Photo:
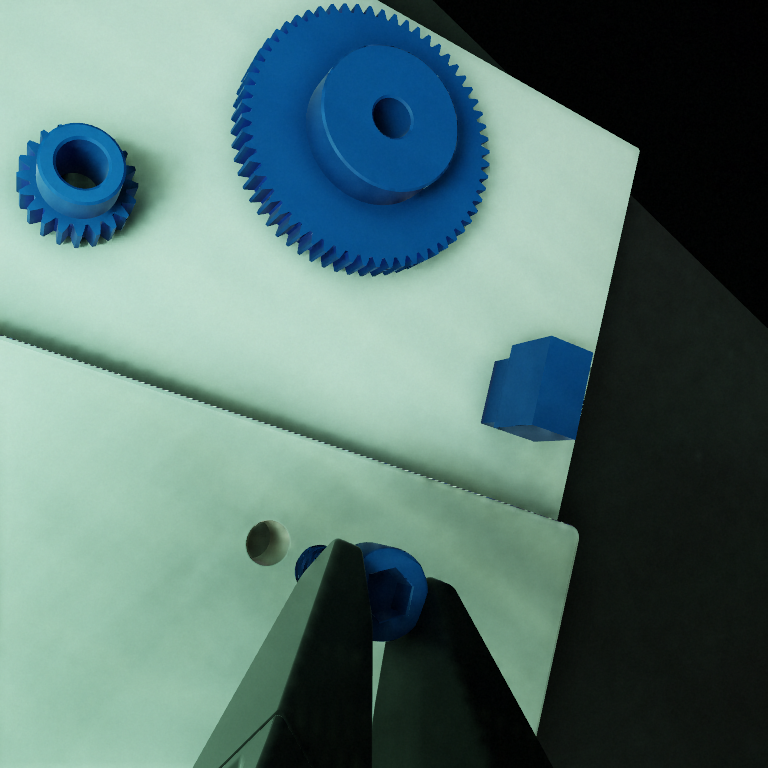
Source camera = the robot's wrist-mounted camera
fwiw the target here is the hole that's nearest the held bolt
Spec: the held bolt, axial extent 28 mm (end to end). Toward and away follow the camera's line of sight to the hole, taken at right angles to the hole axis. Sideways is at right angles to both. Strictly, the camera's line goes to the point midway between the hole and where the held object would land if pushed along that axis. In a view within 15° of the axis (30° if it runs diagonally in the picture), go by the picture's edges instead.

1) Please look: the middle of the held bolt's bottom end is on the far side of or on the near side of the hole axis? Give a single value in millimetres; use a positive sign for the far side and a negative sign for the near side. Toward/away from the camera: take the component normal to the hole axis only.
0

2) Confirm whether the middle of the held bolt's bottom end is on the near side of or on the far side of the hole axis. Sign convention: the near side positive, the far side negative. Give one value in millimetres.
0

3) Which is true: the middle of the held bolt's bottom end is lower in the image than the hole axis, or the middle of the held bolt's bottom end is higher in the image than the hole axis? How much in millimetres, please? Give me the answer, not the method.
lower, 2 mm

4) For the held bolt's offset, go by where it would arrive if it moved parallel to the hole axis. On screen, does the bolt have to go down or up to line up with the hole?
Up

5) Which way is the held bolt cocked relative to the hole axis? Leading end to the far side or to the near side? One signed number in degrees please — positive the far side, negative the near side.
-1

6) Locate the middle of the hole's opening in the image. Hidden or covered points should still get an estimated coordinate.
[268, 543]

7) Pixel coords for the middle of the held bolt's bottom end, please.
[316, 569]

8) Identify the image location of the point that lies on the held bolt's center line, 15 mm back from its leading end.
[350, 581]

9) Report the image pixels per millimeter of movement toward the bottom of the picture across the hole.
5.0

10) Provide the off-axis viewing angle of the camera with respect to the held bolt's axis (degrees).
21 degrees

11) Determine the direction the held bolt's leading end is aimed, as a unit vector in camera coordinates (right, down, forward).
[-0.42, 0.08, 0.91]

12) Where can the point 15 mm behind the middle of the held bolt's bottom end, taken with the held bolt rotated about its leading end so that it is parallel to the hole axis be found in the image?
[350, 580]

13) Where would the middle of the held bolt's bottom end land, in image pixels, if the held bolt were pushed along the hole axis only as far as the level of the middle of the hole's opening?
[264, 550]
